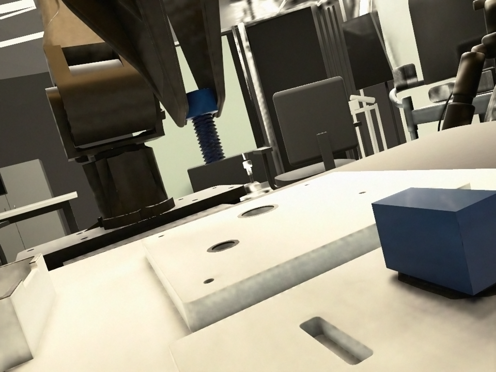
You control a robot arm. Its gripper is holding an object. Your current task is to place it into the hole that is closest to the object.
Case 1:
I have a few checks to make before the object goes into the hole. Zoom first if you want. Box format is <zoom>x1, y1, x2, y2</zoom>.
<zoom>90, 50, 340, 300</zoom>
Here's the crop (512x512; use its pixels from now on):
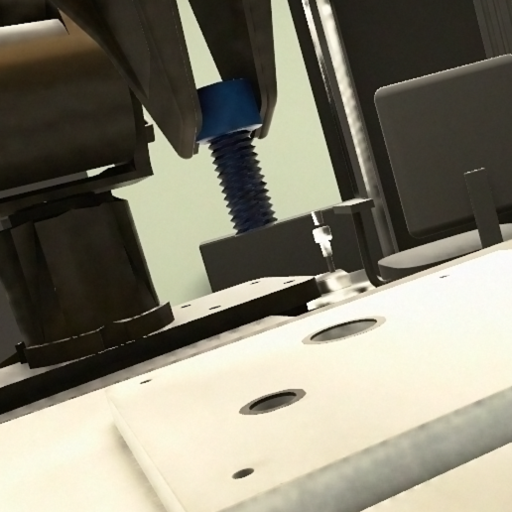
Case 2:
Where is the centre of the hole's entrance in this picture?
[272, 401]
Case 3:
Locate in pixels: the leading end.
[257, 229]
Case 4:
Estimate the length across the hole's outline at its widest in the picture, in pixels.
49 px
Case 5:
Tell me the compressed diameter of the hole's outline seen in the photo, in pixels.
13 px
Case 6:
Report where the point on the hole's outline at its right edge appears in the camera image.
[296, 394]
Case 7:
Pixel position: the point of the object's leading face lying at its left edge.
[234, 236]
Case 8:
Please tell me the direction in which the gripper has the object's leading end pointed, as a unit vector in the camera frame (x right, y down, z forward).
[0.28, 0.95, 0.11]
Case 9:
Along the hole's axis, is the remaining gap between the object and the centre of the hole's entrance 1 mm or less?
no
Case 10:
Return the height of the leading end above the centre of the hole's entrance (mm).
31.6 mm
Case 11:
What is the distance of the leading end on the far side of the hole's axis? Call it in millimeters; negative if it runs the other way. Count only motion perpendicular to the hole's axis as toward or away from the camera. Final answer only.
-4.3
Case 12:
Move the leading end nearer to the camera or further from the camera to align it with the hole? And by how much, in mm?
further, 4.3 mm
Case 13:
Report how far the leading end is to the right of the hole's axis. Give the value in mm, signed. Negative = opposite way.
5.9
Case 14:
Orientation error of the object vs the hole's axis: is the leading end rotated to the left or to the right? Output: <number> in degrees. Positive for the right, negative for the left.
1
